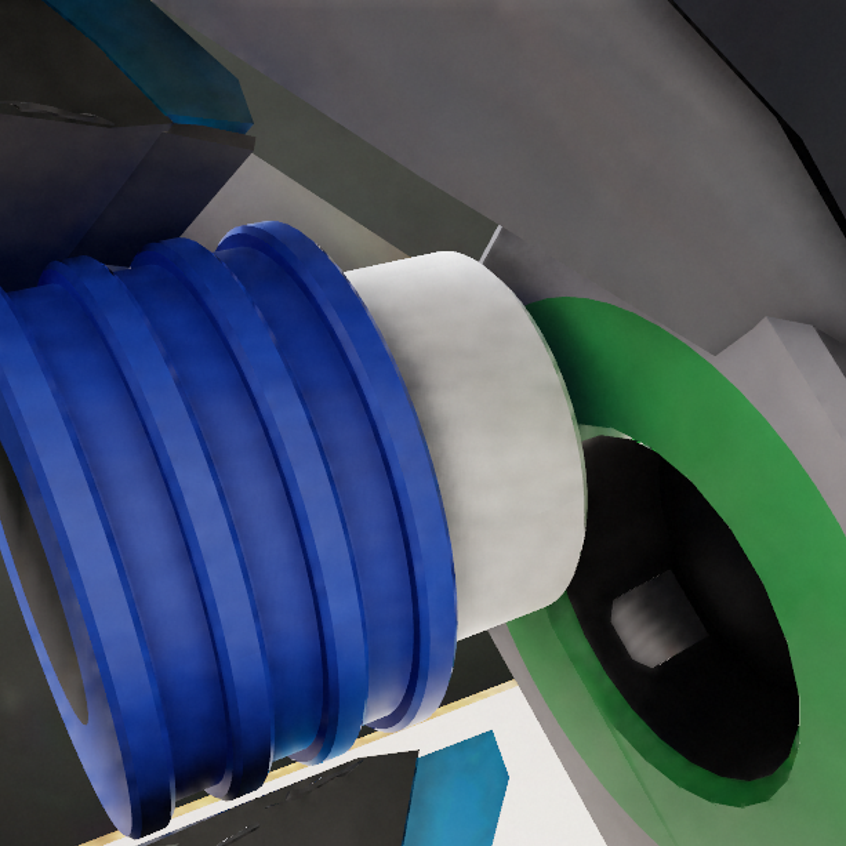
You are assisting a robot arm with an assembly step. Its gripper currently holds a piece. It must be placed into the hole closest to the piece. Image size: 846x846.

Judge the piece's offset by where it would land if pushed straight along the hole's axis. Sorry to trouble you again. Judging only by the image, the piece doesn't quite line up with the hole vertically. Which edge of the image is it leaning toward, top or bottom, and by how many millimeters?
Top, 20.7 mm

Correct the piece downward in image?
Yes

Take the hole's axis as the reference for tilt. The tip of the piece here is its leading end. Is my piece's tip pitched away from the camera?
Yes.

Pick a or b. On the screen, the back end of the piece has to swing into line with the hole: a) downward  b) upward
a

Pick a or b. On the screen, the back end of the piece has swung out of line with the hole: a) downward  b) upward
b

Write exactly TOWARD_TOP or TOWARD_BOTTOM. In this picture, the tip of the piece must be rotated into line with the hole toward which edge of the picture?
TOWARD_TOP

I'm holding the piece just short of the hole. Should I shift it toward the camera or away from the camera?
I should shift it toward the camera.

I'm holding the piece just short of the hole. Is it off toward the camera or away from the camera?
It's off away from the camera.

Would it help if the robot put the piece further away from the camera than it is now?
No
